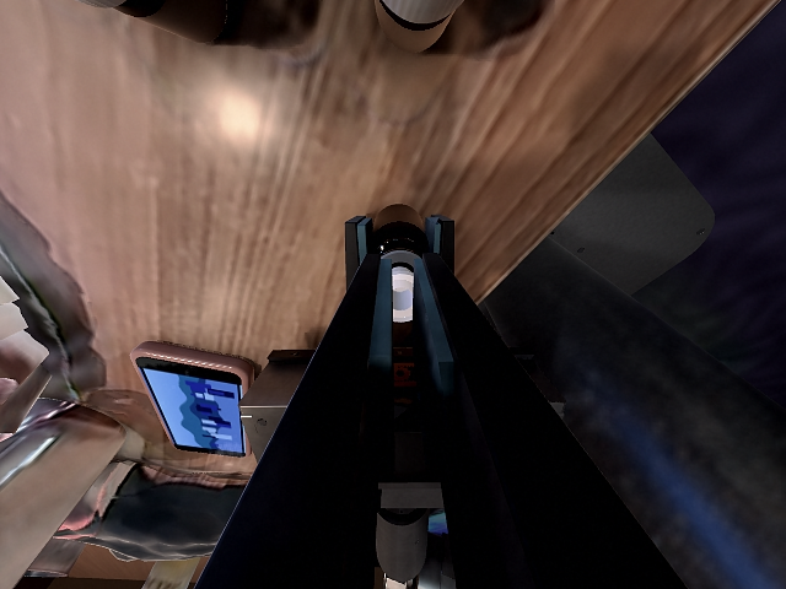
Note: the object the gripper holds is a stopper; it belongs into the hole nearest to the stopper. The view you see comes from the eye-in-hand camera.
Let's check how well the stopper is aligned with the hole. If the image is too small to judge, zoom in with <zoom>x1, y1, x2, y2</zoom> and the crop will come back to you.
<zoom>330, 200, 460, 330</zoom>
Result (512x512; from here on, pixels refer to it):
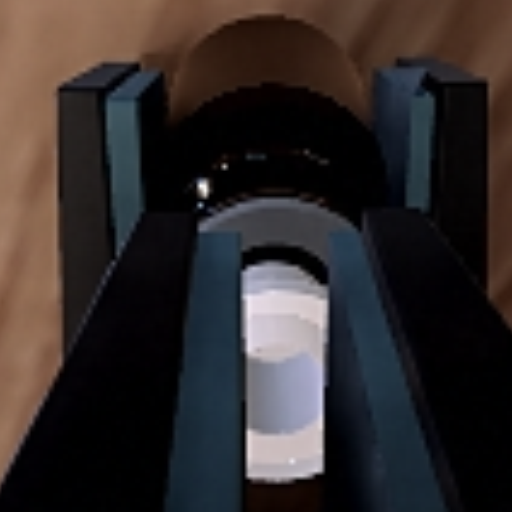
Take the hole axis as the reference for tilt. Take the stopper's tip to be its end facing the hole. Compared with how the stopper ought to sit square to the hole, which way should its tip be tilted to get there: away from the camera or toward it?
Toward it
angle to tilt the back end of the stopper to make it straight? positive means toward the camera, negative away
-4°
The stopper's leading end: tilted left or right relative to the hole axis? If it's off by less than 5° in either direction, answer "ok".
ok
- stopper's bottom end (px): (271, 314)
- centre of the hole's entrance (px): (274, 301)
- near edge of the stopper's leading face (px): (269, 261)
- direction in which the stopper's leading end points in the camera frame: [-0.01, -0.52, 0.85]
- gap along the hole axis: 2.3 mm
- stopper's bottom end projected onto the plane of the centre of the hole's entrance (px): (271, 300)
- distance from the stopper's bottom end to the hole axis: 0.3 mm
